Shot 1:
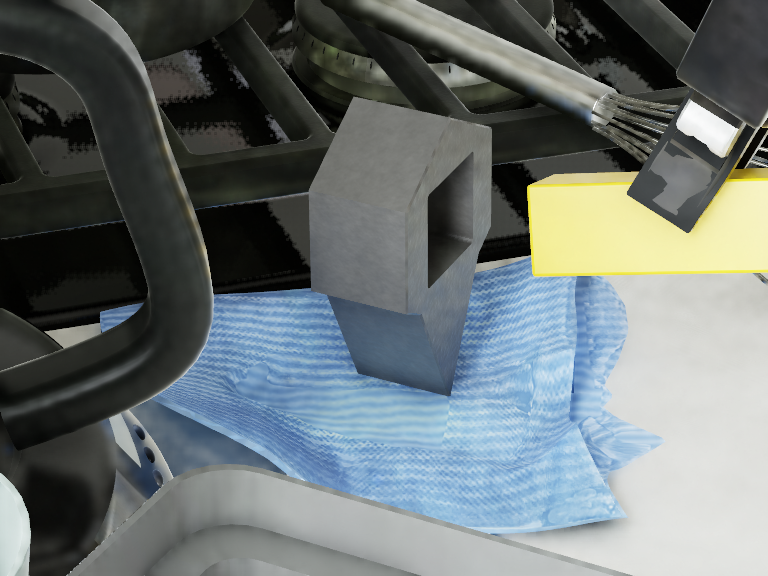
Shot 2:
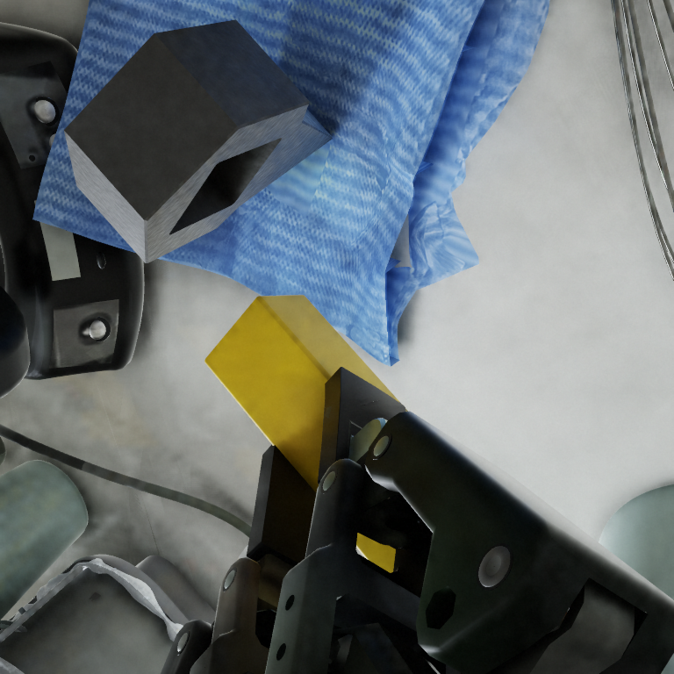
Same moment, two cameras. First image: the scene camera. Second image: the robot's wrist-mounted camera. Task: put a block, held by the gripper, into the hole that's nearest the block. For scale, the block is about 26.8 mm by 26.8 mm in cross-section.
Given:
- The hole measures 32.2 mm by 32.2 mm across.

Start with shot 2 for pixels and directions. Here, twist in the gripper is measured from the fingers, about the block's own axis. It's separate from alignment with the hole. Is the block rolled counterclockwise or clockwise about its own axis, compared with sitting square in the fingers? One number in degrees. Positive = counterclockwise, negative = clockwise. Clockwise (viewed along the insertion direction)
-6
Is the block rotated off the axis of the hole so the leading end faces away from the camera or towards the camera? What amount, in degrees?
Away, 14°
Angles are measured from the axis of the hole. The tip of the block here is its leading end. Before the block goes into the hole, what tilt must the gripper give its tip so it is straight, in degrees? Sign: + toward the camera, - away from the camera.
+14°
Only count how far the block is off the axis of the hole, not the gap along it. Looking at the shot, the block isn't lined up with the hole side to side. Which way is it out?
Left
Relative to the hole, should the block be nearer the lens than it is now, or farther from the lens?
Farther
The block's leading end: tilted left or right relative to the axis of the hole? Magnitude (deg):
0°
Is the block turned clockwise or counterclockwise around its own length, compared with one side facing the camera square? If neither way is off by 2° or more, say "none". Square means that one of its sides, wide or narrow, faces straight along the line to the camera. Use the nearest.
Counterclockwise
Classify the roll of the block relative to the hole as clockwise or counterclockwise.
Clockwise
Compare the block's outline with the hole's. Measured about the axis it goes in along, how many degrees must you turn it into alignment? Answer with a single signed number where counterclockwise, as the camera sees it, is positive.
+19 degrees
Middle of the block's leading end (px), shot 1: (542, 225)
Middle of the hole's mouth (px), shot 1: (450, 219)
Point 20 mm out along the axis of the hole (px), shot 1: (510, 233)
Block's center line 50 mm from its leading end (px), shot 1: (709, 221)
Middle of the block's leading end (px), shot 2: (254, 325)
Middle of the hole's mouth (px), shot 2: (226, 185)
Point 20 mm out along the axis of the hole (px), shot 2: (270, 235)
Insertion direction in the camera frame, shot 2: [-0.67, -0.75, 0.02]
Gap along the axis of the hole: 36.9 mm
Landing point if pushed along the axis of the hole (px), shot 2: (171, 233)
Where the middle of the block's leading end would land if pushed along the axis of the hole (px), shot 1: (428, 198)
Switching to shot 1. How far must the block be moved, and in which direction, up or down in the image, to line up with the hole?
4.6 mm down
